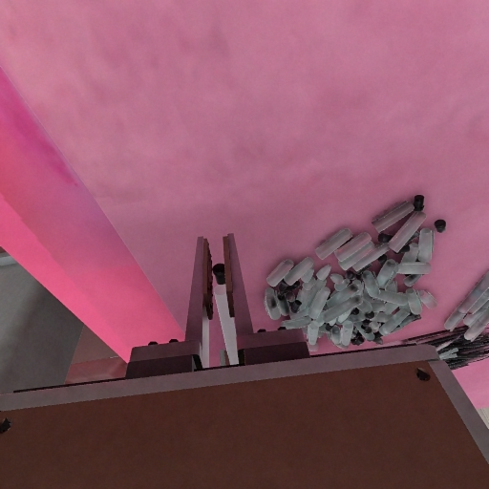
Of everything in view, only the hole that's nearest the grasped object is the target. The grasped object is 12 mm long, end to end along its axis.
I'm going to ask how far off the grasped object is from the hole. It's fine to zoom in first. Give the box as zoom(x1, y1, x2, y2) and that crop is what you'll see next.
zoom(170, 230, 270, 330)
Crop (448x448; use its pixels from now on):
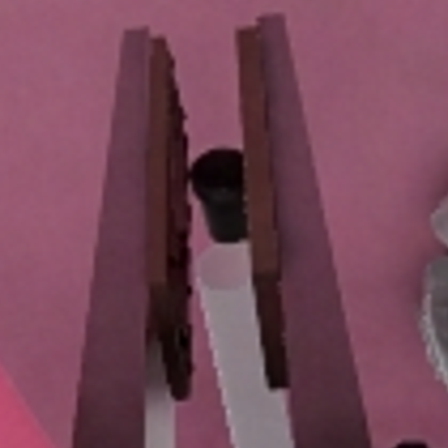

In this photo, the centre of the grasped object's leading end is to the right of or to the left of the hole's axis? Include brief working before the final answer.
Leading end at [231, 225], hole at [227, 265]
Gap along the axis ≈ 10.8 mm
Pushed straight in, it lands at [240, 276]
Its miss has a component of 10.9 px to the right
Scale that way ≈ 6.92 px/mm
Offset = 10.9 / 6.92 = 1.6 mm
=> Right

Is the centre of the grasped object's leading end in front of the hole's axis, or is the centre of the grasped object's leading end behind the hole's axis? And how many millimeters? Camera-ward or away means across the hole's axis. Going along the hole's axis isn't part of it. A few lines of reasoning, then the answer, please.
Leading end at [231, 225], hole at [227, 265]
Gap along the axis ≈ 10.8 mm
Pushed straight in, it lands at [240, 276]
Its miss has a component of 13.7 px toward the viewer
Scale that way ≈ 5.21 px/mm
Offset = 13.7 / 5.21 = 2.6 mm
=> 2.6 mm in front

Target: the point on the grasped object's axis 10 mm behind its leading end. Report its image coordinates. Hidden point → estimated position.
[222, 175]

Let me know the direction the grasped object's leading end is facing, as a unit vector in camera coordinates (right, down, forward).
[0.07, 0.75, 0.66]

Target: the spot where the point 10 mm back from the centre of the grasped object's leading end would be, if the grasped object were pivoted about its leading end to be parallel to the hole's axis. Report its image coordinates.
[221, 175]

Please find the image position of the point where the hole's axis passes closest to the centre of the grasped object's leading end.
[217, 214]
